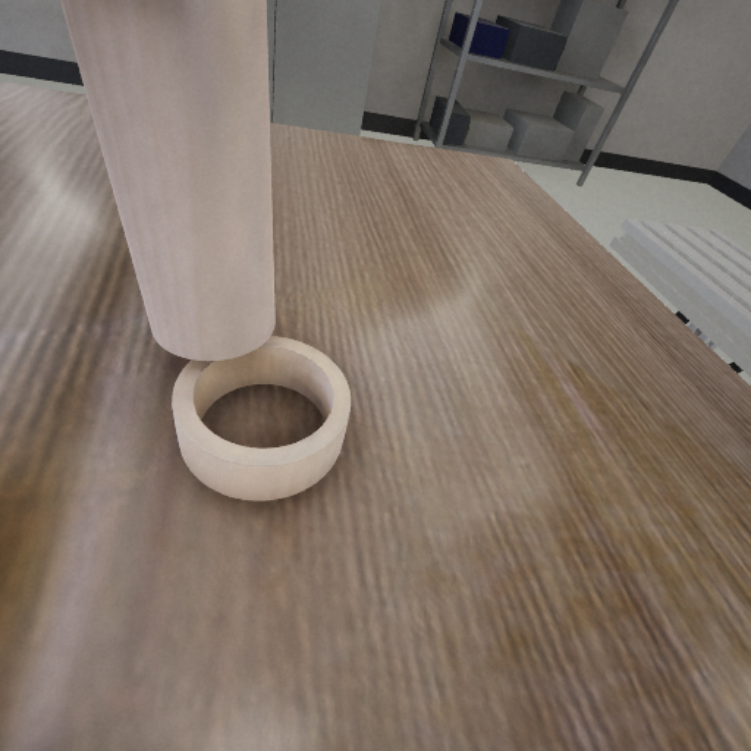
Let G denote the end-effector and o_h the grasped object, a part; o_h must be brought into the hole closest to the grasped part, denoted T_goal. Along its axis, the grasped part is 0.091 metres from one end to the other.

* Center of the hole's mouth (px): (265, 391)
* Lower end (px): (215, 321)
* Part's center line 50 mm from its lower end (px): (184, 103)
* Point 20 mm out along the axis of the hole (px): (268, 326)
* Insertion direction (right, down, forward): [-0.20, 0.70, 0.69]
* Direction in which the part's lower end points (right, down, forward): [-0.14, 0.71, 0.69]
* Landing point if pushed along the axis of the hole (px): (216, 331)

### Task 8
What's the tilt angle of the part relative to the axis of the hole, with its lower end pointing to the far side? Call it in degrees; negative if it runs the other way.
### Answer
-1

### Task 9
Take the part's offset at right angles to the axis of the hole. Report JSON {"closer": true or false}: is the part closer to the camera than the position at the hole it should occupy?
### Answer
{"closer": false}

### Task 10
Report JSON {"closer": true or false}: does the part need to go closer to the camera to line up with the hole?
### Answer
{"closer": true}
